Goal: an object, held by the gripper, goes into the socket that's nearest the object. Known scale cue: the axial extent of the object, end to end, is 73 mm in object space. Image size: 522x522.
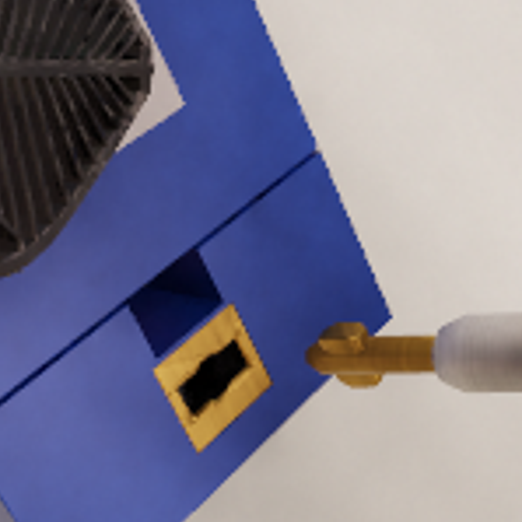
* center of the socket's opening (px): (215, 377)
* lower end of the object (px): (309, 355)
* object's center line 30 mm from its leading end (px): (474, 353)
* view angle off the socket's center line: 40°
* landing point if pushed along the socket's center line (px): (237, 341)
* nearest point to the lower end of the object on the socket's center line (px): (287, 394)

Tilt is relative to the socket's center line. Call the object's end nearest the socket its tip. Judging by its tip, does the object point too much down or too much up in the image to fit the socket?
down

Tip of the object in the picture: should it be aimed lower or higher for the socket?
higher

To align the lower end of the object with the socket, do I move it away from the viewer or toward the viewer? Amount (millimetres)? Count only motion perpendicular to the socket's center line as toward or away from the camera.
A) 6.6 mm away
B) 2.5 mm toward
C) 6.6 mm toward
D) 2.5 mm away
B

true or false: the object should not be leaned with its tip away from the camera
false
